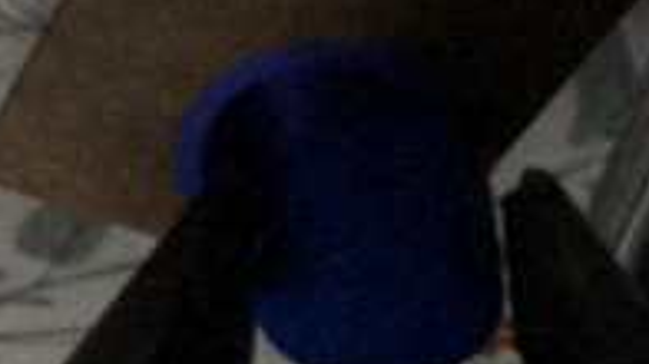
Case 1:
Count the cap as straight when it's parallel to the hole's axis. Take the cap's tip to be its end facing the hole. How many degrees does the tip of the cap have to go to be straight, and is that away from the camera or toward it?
4°, away from the camera
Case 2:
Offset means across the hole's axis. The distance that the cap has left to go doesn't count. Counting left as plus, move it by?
8.2 mm
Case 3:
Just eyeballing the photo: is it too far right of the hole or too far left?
It's too far right.
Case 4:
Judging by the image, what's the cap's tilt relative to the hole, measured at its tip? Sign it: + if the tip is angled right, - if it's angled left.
7°
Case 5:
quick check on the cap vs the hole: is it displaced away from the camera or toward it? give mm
away from the camera, 3.4 mm
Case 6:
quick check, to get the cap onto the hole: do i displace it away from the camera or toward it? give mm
toward the camera, 3.4 mm
